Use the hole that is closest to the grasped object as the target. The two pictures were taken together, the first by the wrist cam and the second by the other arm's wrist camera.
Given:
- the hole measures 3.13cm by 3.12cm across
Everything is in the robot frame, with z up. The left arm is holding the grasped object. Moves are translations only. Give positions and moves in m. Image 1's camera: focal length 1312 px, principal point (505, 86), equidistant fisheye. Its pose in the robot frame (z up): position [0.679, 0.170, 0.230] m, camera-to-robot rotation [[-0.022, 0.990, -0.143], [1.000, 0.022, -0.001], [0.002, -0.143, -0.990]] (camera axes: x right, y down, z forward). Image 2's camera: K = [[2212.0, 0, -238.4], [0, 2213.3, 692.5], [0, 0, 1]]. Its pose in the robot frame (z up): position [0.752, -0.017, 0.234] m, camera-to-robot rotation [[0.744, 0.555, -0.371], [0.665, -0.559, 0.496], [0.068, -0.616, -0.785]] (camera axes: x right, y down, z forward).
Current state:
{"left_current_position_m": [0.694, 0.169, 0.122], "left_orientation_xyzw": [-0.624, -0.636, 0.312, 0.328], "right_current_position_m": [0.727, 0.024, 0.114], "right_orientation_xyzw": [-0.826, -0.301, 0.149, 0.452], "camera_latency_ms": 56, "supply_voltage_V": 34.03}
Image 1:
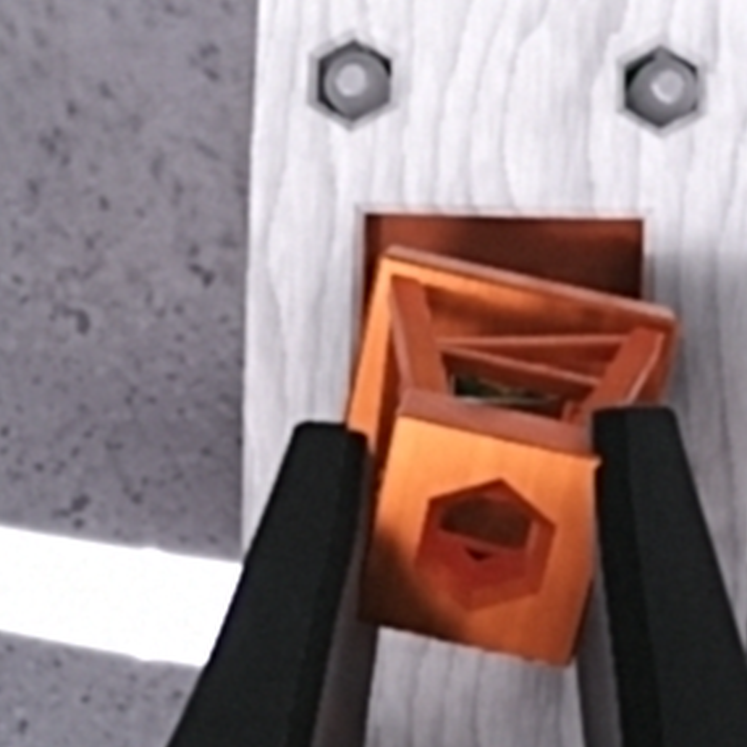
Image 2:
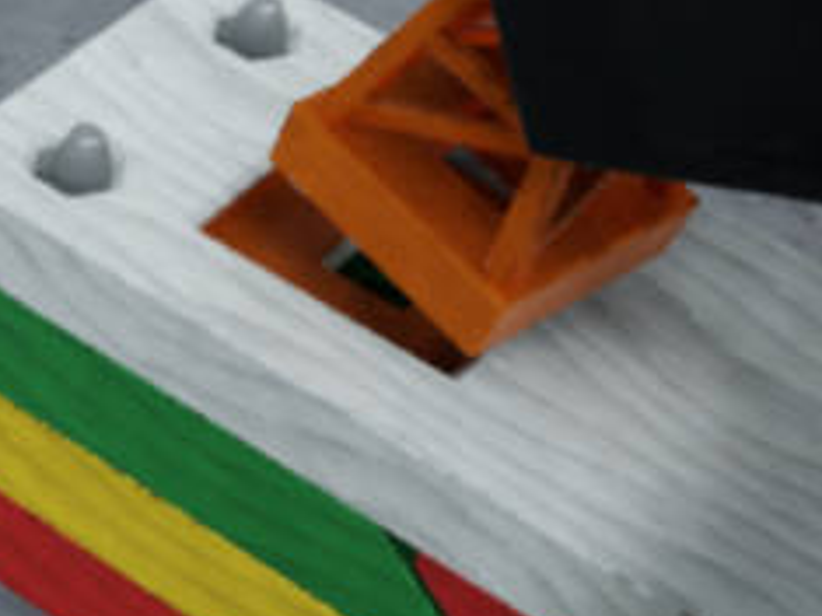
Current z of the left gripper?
0.122

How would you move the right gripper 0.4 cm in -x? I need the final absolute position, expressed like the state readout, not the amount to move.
[0.723, 0.024, 0.114]

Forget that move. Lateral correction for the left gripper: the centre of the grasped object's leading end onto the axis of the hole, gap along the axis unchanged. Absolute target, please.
[0.688, 0.169, 0.122]
